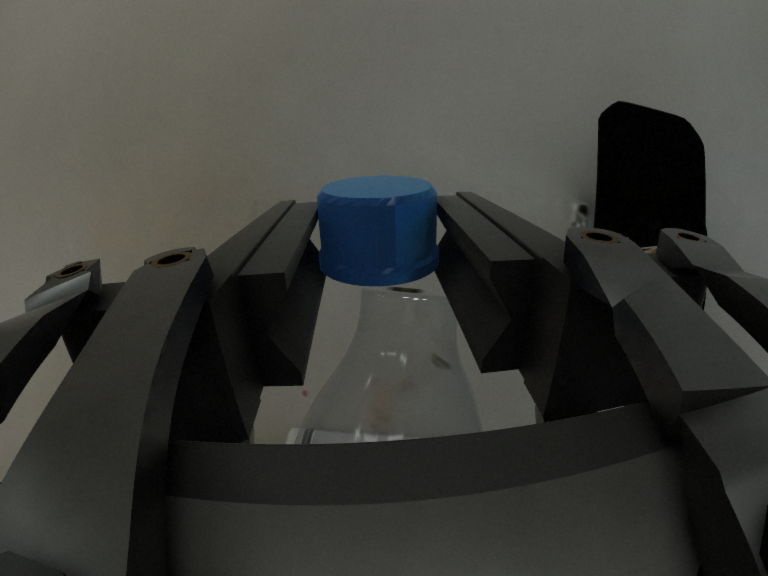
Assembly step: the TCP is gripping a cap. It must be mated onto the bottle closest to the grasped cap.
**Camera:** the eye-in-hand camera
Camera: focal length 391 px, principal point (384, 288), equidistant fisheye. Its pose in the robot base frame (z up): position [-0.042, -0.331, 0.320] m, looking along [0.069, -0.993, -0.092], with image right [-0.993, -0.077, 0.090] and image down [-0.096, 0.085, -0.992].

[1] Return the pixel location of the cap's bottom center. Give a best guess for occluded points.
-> (379, 260)
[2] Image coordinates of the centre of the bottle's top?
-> (410, 292)
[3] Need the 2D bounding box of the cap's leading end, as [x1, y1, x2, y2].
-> [319, 239, 439, 286]
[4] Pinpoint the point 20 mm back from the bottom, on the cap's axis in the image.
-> (376, 188)
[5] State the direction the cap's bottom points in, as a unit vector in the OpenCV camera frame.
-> [0.03, 0.89, 0.45]
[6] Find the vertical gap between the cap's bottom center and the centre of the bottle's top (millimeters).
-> 7.5 mm
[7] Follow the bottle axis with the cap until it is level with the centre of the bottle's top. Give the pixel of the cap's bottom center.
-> (376, 286)
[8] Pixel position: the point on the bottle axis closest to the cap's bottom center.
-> (413, 263)
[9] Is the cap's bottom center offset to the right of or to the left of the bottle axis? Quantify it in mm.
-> Left, 9.1 mm
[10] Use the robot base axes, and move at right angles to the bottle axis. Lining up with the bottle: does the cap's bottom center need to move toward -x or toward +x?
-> -x
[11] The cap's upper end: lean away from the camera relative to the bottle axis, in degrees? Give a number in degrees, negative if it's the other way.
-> -22.0
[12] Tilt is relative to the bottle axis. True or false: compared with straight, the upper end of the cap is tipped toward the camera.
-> True
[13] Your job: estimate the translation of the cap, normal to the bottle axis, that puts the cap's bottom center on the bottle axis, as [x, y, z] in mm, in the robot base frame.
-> [-9.4, 5.9, 0.0]
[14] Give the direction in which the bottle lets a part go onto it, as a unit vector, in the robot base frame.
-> [0.00, 0.00, -1.00]
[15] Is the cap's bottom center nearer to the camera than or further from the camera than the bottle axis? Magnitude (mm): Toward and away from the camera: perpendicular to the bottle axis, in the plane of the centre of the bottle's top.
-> Hard to tell from this view: probably between 2.0 mm further and 13.0 mm further. I'd look again from closer, or from another side.
